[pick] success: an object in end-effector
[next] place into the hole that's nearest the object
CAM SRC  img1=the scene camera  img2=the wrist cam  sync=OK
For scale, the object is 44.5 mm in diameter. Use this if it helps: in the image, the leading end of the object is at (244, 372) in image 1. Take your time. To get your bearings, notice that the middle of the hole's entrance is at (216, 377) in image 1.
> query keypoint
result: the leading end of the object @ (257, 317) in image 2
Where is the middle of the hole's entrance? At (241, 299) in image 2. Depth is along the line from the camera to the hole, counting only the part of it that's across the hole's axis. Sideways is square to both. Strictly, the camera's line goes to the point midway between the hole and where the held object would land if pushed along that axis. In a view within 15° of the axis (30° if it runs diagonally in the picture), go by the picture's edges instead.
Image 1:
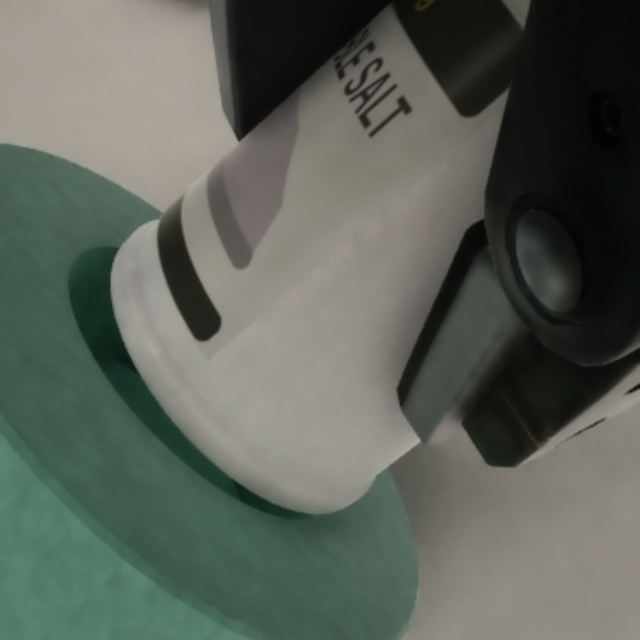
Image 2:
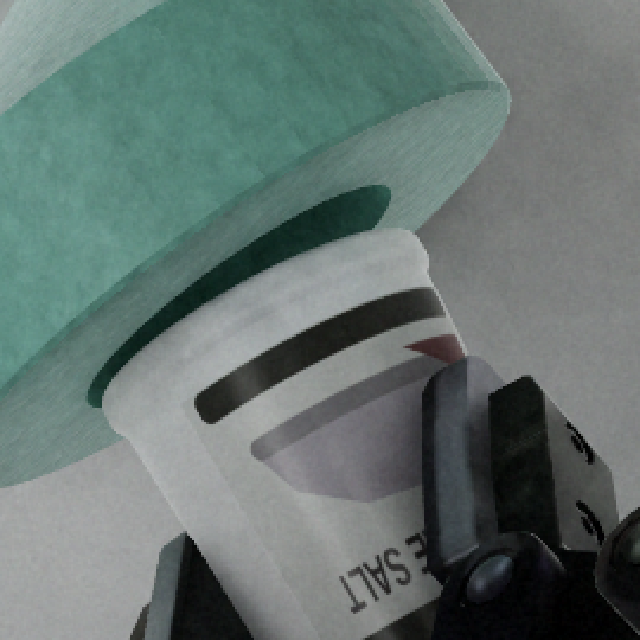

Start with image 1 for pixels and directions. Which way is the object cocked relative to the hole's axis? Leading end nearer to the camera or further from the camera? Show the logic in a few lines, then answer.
Leading end at (244, 372)
30 mm back along its center line: (426, 224)
If it were straight, that would be at (418, 208)
The difference has a component of 2.3 px nearer to the camera
At about 0.8 px/mm, that's 2.3 / 0.8 = 2.9 mm
Its back end leans asin(2.9 / 30) = 6° that way, so its leading end points further from the camera
Answer: further
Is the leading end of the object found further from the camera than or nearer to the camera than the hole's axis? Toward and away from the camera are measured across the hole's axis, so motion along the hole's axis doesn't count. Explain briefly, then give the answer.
Image 1: leading end at (244, 372), hole at (216, 377)
Image 2: leading end at (257, 317), hole at (241, 299)
Let g be the gap along the axis, d the offset away from image 1's camera, and s the offset downward in image 1
s ≈ 2.1 mm
In image 1 it looks 3.1 mm out along the axis: 0.92 g + 0.39 d = 3.1
In image 2 it looks 0.3 mm across the axis (right is positive): 0.72 d - 0.7 s = 0.3
Solving: g = 2.3 mm, d = 2.5 mm
Answer: further
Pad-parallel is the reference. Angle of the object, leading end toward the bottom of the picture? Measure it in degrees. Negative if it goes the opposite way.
-1
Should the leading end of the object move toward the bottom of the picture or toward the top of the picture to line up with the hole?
up
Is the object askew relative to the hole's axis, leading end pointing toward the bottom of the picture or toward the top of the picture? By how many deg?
4° up
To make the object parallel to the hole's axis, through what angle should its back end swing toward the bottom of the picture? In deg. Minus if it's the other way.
-4
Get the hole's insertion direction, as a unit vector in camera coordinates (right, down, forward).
[-0.70, 0.59, 0.40]
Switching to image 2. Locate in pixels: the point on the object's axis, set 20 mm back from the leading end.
(335, 459)
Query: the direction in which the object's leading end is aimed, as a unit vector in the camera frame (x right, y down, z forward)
[-0.48, -0.87, 0.14]
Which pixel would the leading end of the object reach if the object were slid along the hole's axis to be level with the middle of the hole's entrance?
(246, 302)
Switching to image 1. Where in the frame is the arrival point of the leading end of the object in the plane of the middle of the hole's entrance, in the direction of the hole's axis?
(232, 383)
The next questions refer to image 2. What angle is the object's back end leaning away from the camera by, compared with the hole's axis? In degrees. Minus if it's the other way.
-1
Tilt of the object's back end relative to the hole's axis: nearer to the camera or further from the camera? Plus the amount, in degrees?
1° nearer
